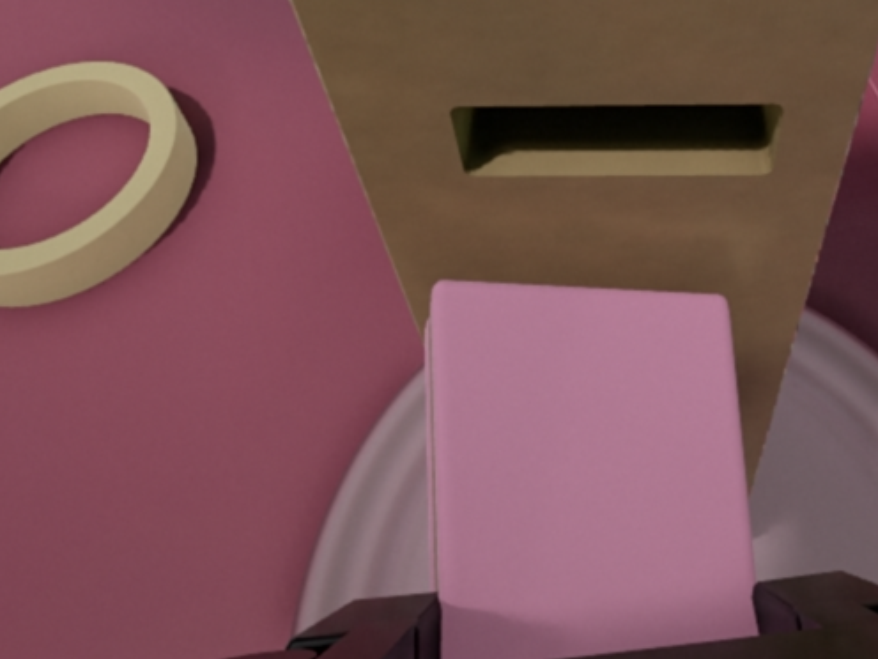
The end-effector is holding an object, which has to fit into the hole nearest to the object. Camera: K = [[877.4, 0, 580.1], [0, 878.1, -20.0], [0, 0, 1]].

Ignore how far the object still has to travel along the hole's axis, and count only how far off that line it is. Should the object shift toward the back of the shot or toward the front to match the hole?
Toward the front

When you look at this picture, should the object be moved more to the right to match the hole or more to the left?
right

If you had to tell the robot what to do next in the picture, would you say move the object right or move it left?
I'd say move it right.

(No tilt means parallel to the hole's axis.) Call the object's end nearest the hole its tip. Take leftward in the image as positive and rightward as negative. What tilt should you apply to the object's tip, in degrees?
-4°

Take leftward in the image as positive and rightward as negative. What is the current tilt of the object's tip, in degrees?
4°

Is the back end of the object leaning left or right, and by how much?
Right, 4°

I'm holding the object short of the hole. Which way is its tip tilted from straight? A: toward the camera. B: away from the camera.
B

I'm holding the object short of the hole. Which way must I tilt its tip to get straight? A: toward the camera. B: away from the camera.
A

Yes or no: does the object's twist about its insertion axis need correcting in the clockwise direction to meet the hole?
No

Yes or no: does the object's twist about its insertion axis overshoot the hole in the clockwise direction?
Yes
